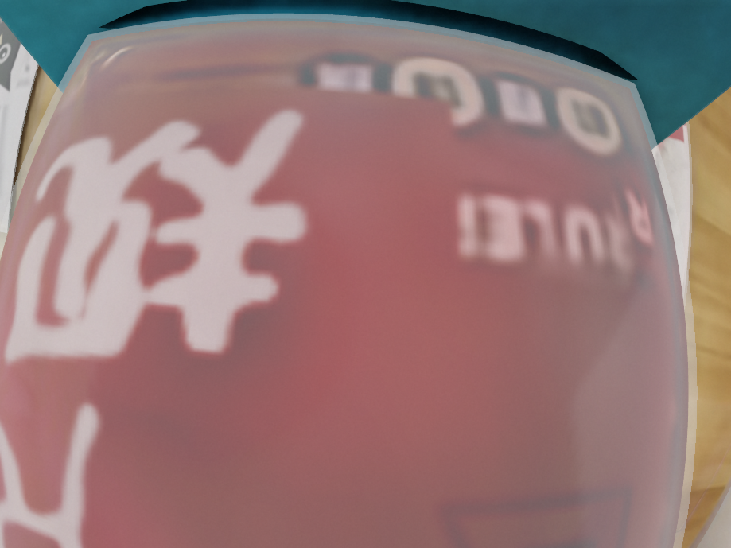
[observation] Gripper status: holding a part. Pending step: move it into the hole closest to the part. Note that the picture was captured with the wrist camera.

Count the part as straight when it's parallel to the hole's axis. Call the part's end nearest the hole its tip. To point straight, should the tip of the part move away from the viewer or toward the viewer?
toward
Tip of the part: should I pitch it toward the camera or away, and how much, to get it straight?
Toward, 3°
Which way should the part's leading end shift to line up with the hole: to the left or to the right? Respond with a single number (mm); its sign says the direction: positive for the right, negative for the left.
1.6
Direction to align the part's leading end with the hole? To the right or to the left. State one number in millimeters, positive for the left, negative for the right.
-1.6
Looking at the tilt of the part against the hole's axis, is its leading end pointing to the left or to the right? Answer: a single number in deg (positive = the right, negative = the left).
-1
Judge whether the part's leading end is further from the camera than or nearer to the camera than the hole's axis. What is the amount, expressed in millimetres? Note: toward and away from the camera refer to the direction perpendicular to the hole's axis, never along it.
0.4 mm nearer
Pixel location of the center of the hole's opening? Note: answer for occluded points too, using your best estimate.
(380, 11)
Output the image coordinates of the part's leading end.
(368, 15)
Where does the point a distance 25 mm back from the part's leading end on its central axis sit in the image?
(361, 165)
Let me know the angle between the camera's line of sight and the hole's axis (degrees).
38
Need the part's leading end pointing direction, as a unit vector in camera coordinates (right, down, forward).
[0.07, -0.97, 0.22]
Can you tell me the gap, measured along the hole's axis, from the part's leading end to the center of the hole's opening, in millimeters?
1.6
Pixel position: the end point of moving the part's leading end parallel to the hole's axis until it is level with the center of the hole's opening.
(368, 9)
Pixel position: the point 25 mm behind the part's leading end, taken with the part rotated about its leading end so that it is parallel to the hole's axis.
(358, 172)
